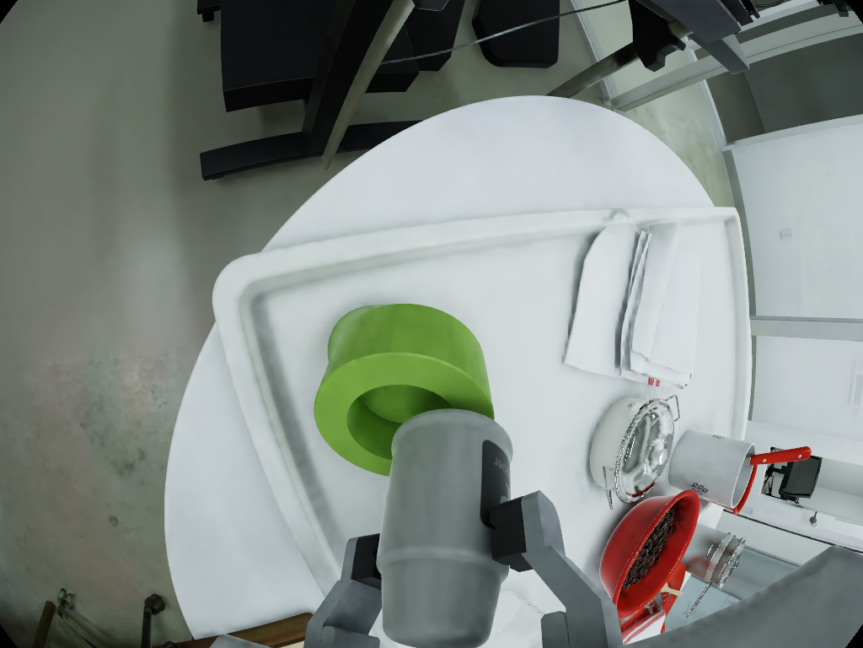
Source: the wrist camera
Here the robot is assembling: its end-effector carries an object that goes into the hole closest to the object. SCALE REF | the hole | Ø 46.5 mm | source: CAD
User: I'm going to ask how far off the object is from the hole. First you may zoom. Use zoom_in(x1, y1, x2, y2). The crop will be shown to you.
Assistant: zoom_in(200, 198, 650, 648)
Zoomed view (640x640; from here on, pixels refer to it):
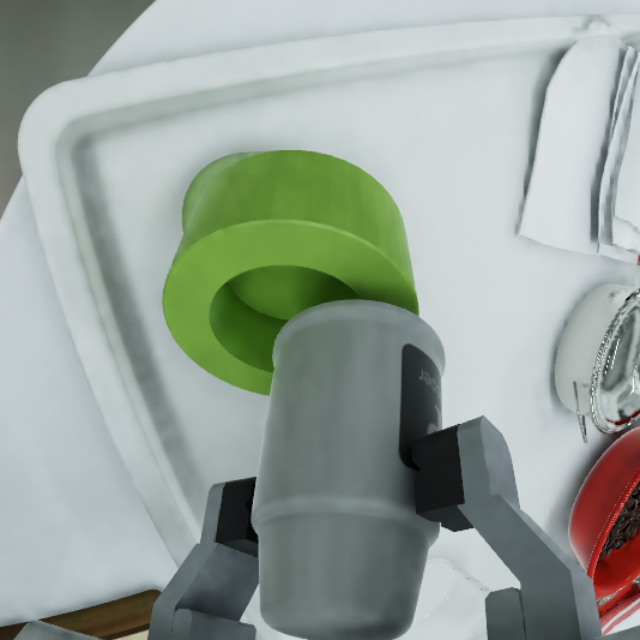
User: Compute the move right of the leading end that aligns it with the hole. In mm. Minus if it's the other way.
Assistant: -19.6
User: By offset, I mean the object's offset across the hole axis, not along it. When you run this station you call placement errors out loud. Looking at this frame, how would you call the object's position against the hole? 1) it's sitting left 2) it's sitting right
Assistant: 2
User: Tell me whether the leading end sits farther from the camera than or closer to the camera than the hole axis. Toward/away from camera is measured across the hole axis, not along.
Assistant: closer
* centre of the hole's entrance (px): (288, 326)
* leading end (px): (358, 359)
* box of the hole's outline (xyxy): [209, 265, 370, 375]
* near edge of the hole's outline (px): (286, 265)
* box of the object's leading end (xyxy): [274, 297, 444, 408]
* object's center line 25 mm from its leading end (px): (352, 438)
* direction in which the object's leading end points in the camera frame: [0.10, -0.49, 0.87]
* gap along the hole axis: 13.1 mm
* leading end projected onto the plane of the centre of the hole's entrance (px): (357, 324)
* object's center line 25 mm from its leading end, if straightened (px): (361, 439)
